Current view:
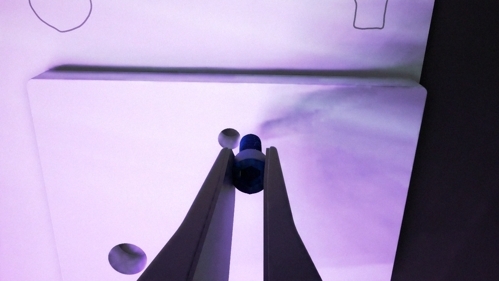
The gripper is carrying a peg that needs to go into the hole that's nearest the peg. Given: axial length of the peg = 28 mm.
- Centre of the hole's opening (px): (229, 139)
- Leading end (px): (250, 143)
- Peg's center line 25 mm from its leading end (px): (250, 172)
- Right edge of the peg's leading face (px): (261, 143)
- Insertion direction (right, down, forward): [-0.02, -0.38, 0.92]
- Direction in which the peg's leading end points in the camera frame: [0.00, -0.36, 0.93]
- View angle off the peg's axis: 22°
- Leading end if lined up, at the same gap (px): (228, 148)
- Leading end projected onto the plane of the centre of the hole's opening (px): (250, 134)

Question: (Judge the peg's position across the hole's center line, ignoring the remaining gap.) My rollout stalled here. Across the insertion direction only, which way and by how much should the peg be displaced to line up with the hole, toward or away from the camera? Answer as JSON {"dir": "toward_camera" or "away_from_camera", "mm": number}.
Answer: {"dir": "away_from_camera", "mm": 2.2}

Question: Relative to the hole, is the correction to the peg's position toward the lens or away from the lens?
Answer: Away from the lens

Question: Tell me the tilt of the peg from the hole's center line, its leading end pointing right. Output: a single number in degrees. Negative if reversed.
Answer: 1

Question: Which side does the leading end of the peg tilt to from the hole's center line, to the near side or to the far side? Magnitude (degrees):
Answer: Far side, 1°

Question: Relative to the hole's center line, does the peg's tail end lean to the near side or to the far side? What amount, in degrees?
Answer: Near side, 1°
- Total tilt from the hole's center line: 2°
